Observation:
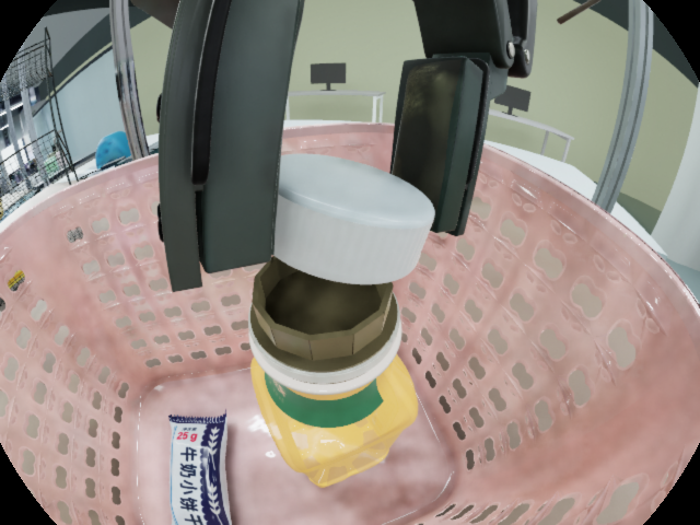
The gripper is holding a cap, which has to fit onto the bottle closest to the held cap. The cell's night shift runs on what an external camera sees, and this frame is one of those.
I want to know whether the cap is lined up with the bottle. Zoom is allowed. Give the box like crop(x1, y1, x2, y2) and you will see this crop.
crop(160, 80, 440, 360)
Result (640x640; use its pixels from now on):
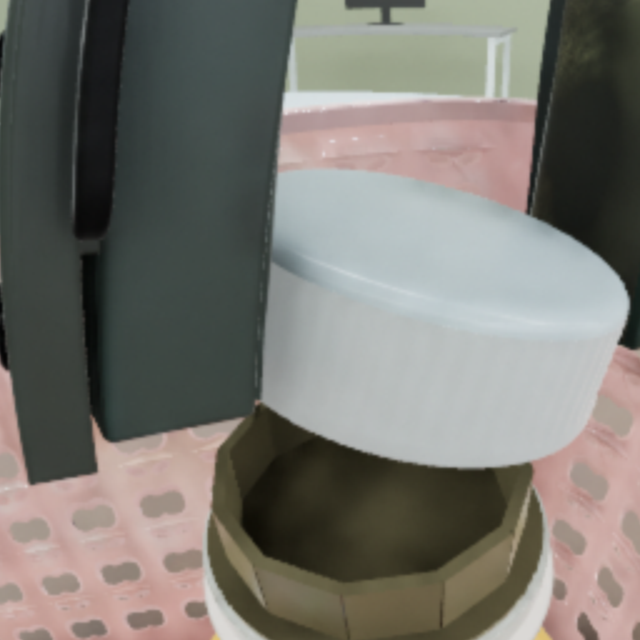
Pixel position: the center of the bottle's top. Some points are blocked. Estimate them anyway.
(369, 460)
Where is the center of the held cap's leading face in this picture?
(407, 343)
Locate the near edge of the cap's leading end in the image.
(424, 467)
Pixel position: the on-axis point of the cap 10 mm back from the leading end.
(432, 252)
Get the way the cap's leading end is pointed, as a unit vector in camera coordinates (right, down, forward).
[-0.25, 0.81, 0.54]
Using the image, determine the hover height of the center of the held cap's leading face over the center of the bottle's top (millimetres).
9.7 mm
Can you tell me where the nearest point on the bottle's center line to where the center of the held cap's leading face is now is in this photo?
(363, 383)
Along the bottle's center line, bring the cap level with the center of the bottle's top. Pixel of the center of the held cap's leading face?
(408, 418)
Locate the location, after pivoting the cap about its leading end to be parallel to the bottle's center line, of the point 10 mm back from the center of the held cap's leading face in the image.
(406, 252)
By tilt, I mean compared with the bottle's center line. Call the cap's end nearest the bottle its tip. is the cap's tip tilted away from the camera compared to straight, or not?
no
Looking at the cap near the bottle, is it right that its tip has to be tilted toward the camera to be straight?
No
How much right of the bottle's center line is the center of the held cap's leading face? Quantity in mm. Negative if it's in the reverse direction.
4.3
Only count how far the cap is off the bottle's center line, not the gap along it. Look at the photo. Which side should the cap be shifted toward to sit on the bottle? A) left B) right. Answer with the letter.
A
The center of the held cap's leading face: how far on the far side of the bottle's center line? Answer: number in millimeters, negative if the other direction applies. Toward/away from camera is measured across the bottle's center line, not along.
6.5
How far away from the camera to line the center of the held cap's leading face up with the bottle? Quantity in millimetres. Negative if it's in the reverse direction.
-6.5
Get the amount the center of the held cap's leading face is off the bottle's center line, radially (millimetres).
7.8 mm
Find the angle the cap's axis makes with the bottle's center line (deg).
15°
